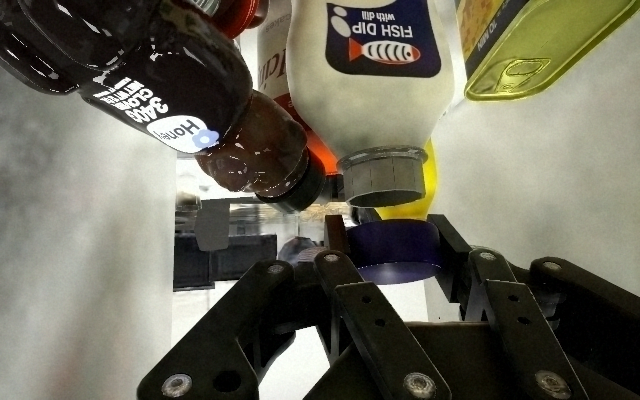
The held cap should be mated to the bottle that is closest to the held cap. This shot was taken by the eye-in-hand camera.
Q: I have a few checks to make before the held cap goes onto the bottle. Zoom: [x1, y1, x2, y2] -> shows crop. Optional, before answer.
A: [310, 160, 460, 310]
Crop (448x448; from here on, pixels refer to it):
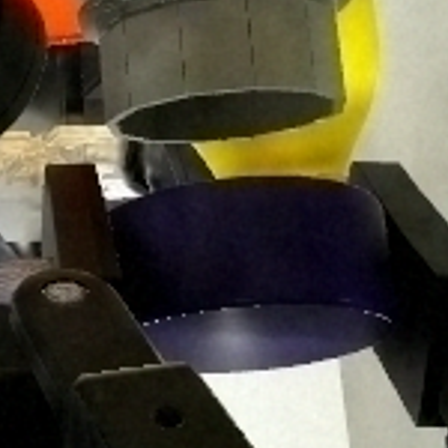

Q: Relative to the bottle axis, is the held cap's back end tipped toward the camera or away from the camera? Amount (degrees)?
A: Toward, 12°

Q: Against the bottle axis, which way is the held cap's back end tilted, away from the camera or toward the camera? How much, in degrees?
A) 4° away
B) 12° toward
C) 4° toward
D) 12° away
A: B

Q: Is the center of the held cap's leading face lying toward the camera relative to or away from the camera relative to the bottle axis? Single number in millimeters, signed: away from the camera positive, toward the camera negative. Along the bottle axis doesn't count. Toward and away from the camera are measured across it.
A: -3.0

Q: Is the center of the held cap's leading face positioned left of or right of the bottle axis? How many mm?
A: Left, 0.2 mm
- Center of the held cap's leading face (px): (232, 225)
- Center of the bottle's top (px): (224, 118)
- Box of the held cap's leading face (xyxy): [90, 170, 382, 268]
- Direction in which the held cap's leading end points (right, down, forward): [-0.02, -0.91, 0.42]
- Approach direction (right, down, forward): [-0.06, -0.97, 0.22]
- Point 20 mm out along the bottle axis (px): (237, 254)
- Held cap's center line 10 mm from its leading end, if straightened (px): (240, 296)
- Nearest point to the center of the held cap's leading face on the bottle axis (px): (234, 227)
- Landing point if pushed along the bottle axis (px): (222, 114)
